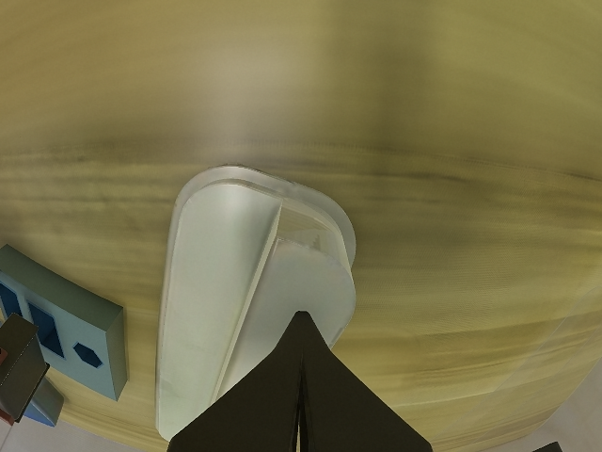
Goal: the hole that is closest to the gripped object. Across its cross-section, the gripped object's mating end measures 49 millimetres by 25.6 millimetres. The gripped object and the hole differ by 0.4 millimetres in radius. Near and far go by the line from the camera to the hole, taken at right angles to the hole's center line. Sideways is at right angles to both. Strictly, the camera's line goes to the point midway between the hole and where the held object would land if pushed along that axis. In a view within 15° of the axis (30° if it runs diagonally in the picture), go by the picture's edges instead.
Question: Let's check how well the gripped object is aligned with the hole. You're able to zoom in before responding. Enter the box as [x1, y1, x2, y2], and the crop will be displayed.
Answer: [0, 240, 150, 390]
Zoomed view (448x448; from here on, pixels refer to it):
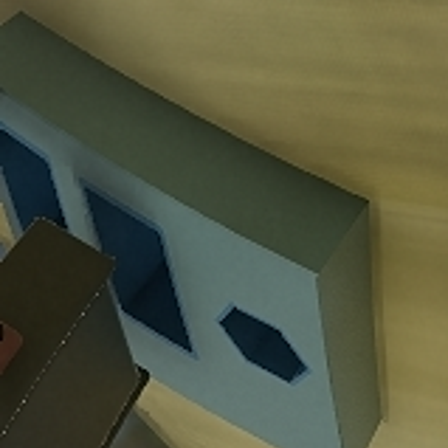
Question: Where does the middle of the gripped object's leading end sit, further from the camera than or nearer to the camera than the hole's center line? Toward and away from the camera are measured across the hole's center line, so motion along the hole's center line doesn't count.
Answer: further
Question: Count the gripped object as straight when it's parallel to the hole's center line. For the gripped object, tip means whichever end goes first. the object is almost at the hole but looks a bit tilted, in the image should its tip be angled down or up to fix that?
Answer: its tip should be angled down.
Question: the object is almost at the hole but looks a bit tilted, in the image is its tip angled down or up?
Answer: its tip is angled up.
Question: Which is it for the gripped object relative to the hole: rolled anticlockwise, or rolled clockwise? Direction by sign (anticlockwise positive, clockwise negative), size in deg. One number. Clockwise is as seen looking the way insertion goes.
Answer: -1
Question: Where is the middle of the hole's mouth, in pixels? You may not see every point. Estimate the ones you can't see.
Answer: [138, 275]
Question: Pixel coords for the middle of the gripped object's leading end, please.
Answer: [98, 297]
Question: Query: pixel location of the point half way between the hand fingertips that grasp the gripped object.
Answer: [31, 424]
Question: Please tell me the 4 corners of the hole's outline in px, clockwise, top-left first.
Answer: [83, 184], [159, 232], [194, 354], [122, 311]
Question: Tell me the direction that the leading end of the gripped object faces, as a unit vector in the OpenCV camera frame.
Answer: [-0.06, -0.43, 0.90]
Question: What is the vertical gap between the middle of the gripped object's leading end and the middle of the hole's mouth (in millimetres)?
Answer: 12.1 mm
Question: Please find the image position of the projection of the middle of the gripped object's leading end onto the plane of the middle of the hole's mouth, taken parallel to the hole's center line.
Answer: [124, 266]
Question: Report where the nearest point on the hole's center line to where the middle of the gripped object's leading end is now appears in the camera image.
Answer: [113, 307]
